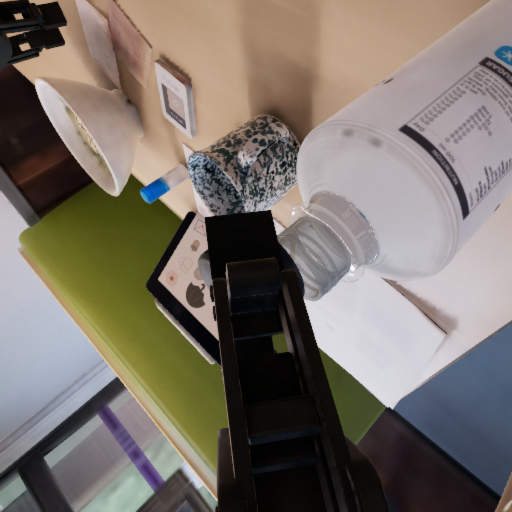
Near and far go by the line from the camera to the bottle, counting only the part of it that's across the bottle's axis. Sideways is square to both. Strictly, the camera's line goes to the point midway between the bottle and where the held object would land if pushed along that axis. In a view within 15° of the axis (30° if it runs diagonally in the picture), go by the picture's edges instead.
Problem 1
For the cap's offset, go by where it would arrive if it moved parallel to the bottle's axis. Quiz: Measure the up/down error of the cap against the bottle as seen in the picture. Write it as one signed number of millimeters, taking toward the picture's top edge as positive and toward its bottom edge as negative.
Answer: +7.3 mm

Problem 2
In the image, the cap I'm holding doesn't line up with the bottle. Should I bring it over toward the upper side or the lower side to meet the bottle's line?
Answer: lower

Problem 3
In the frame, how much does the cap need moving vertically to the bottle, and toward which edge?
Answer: 7.3 mm, toward the bottom edge

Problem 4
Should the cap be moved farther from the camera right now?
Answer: Yes

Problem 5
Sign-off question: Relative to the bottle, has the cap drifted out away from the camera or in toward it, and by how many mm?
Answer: In toward the camera, 3.4 mm

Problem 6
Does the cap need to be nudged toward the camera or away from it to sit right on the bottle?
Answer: Away from it
